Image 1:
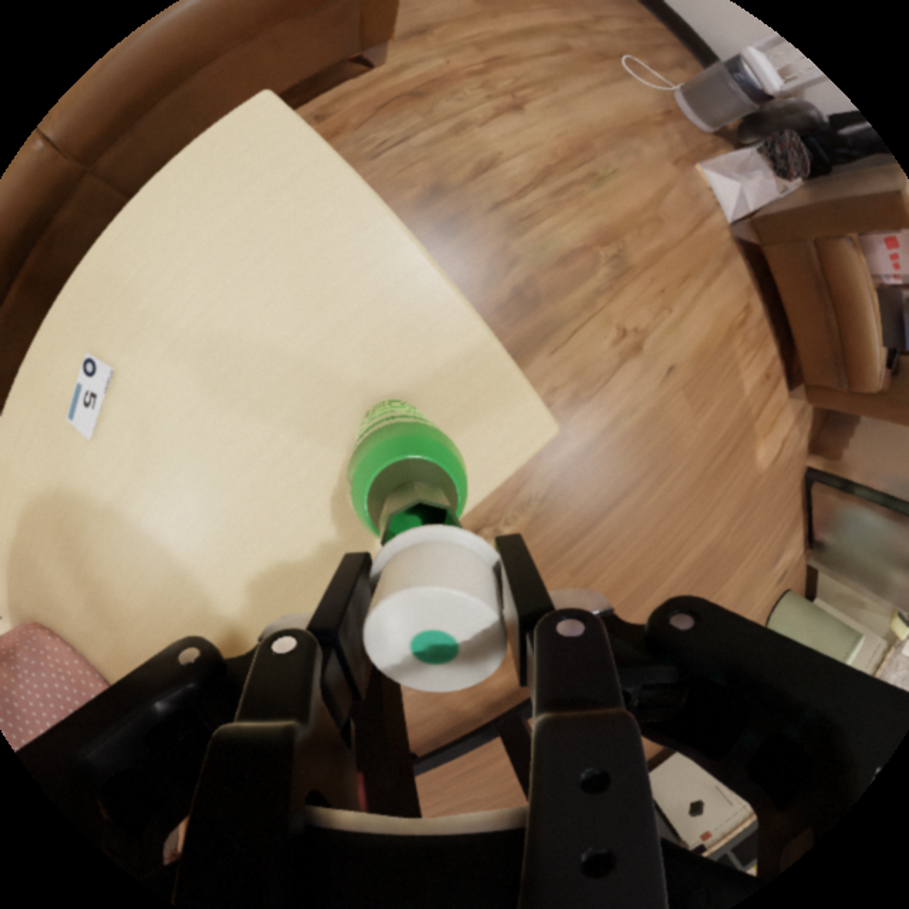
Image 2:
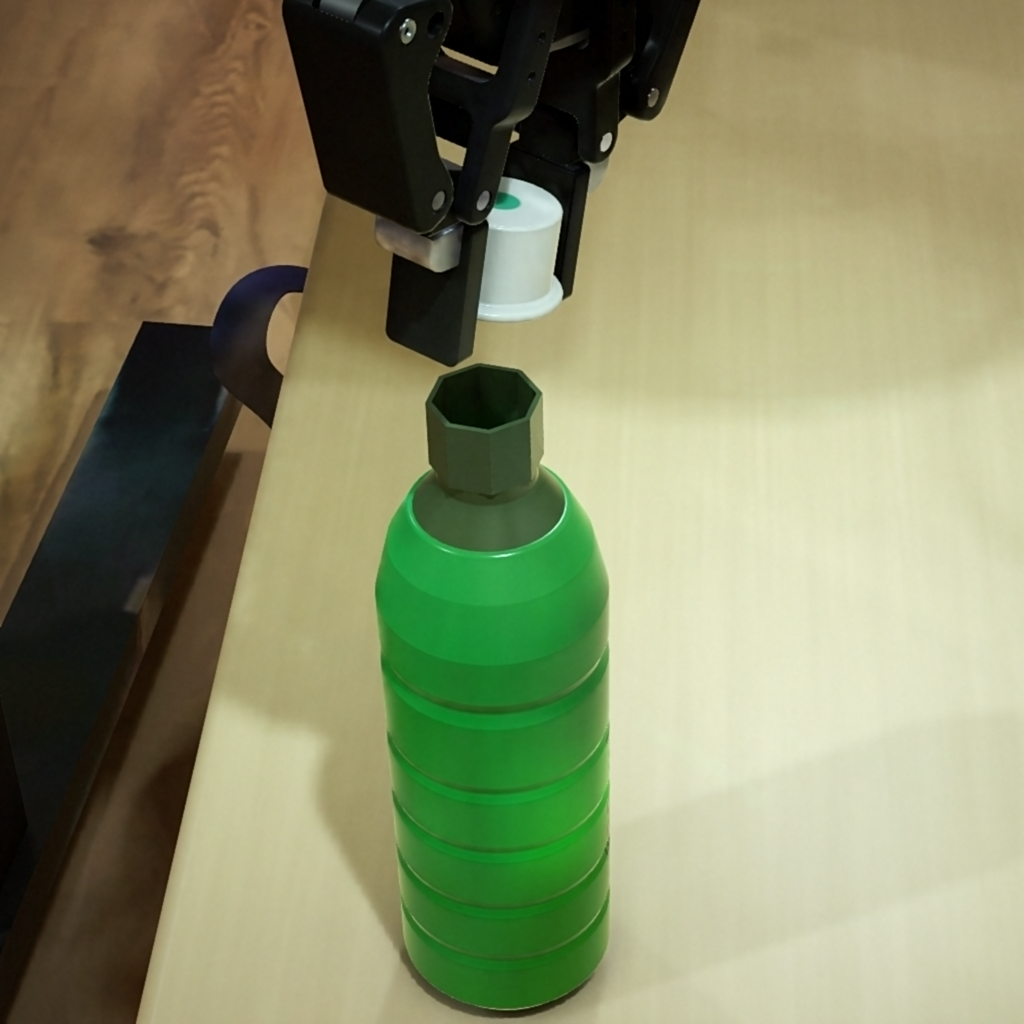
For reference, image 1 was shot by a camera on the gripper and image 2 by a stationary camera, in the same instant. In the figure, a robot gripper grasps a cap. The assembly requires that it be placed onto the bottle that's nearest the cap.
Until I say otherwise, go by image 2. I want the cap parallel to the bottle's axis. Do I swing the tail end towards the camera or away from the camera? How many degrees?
8° towards
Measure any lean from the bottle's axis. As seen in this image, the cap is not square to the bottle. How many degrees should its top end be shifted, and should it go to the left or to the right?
9 degrees, to the left
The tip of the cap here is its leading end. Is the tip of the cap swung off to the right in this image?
No.
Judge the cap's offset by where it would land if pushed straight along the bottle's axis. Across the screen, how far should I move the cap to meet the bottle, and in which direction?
2 mm to the left
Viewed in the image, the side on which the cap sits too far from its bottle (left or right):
Right
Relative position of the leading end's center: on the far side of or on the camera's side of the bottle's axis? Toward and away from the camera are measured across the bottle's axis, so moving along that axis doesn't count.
camera's side
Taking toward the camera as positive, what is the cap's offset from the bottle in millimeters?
2 mm
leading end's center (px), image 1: (439, 586)
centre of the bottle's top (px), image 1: (423, 538)
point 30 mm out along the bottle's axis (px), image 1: (437, 586)
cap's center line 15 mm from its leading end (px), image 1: (435, 623)
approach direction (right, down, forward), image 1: [-0.20, -0.23, 0.95]
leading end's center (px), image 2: (487, 289)
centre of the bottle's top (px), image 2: (483, 397)
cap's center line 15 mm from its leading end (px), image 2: (495, 232)
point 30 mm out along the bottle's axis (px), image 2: (480, 298)
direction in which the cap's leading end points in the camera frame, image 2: [-0.13, 0.85, 0.51]
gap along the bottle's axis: 34 mm
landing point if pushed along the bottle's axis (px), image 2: (491, 401)
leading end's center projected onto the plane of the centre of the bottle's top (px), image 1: (422, 532)
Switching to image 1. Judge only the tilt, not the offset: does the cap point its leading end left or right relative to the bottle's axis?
right
